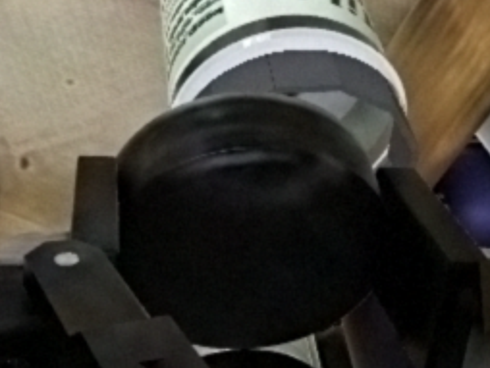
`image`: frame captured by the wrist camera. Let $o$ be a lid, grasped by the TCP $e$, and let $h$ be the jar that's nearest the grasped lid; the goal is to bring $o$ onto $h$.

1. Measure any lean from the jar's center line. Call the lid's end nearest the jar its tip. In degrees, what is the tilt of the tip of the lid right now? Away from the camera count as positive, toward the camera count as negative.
+2°
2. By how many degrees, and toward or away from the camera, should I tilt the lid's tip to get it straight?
2 degrees, toward the camera.
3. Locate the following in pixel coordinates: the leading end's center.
(237, 200)
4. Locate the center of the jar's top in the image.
(298, 179)
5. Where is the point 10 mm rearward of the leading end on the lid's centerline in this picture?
(243, 236)
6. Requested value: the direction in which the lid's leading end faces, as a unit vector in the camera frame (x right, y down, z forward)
[0.01, -0.62, 0.78]
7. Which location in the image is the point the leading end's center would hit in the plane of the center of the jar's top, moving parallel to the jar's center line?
(235, 192)
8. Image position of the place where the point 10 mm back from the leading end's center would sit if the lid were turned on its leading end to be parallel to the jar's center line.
(243, 238)
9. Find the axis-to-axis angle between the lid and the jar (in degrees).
2
